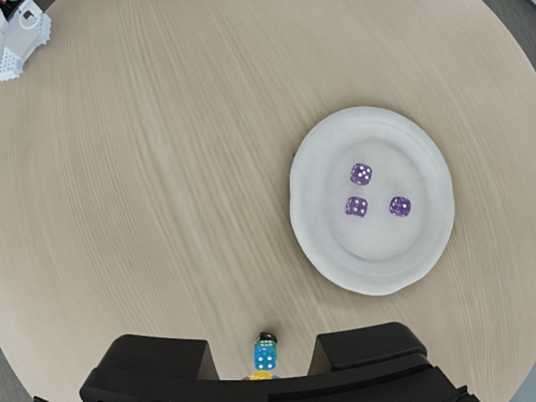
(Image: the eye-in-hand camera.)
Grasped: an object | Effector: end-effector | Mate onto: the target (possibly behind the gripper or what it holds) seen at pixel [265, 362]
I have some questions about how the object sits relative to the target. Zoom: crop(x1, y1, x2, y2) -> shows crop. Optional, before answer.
crop(220, 302, 320, 402)
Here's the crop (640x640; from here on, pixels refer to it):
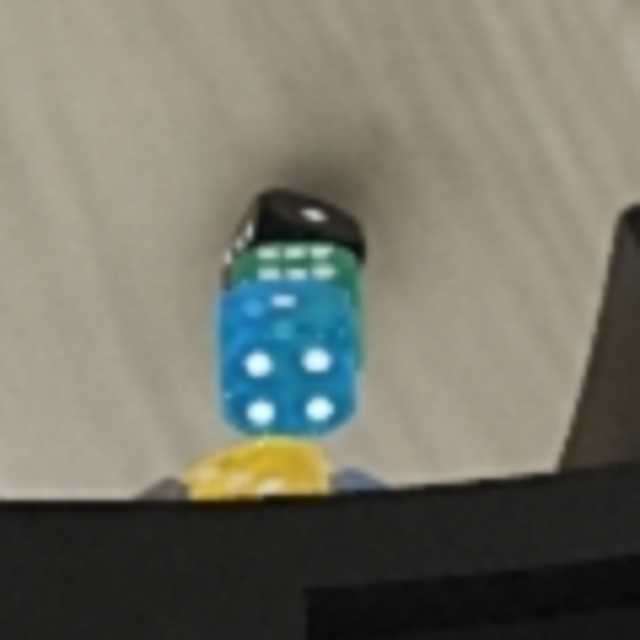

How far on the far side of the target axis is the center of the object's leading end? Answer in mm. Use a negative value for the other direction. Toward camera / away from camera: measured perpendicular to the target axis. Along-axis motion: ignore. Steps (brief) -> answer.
Leading end at (267, 496), target at (289, 387)
Gap along the axis ≈ 15.6 mm
Pushed straight on, it lands at (261, 420)
Its miss has a component of 31.0 px further from the camera
Scale that way ≈ 8.06 px/mm
Offset = 31.0 / 8.06 = 3.8 mm
So: +3.8

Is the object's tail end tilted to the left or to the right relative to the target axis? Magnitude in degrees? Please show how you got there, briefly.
Leading end at (267, 496)
10 mm back along its center line: (271, 552)
If it were straight, that would be at (271, 552)
The difference has a component of 0.5 px to the right
At about 11.32 px/mm, that's 0.5 / 11.32 = 0.0 mm
Its tail end leans asin(0.0 / 10) = 0° that way
So: 0 degrees
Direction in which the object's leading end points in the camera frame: [-0.06, 0.11, 0.99]
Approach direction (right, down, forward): [-0.06, 0.12, 0.99]
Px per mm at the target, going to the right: 9.9
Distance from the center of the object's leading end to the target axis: 4.9 mm
